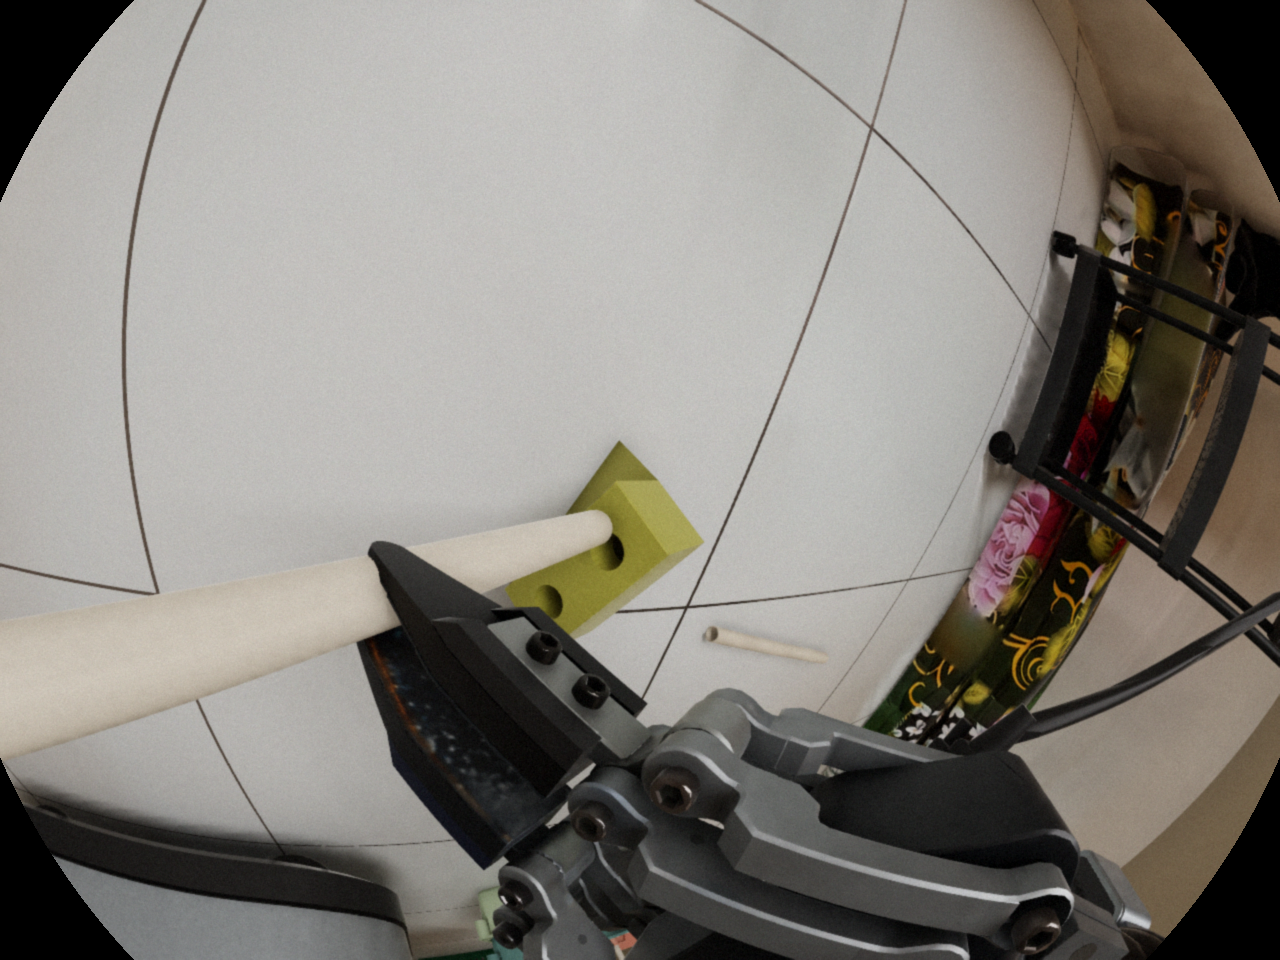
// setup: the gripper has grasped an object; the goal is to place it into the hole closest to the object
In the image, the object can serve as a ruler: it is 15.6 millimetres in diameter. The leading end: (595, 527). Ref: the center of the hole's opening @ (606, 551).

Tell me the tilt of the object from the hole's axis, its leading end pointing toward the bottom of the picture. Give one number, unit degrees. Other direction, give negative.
-4
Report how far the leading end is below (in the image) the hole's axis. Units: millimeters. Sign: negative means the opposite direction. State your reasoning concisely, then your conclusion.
Leading end at (595, 527), hole at (606, 551)
Gap along the axis ≈ 4.5 mm
Pushed straight in, it lands at (600, 526)
Its miss has a component of 25.2 px toward the top of the picture
Scale that way ≈ 2.24 px/mm
Offset = 25.2 / 2.24 = 11.2 mm
Answer: -11.2
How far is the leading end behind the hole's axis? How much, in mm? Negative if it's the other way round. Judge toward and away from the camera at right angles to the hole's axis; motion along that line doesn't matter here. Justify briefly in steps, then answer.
Leading end at (595, 527), hole at (606, 551)
Gap along the axis ≈ 4.5 mm
Pushed straight in, it lands at (600, 526)
Its miss has a component of 0.8 px away from the viewer
Scale that way ≈ 1.89 px/mm
Offset = 0.8 / 1.89 = 0.4 mm
Answer: 0.4
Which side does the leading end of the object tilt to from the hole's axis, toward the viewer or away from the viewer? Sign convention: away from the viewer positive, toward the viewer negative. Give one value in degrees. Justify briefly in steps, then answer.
Leading end at (595, 527)
50 mm back along its center line: (544, 543)
If it were straight, that would be at (519, 539)
The difference has a component of 21.8 px toward the viewer
At about 2.15 px/mm, that's 21.8 / 2.15 = 10.1 mm
Its rear end leans asin(10.1 / 50) = 12° that way, so its leading end points away from the viewer
Answer: 12
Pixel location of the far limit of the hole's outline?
(590, 554)
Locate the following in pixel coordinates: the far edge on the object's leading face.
(579, 531)
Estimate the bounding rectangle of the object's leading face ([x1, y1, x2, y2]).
[579, 509, 612, 545]
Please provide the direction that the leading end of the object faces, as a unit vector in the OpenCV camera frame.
[0.26, -0.02, 0.96]
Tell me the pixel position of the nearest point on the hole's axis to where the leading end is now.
(601, 552)
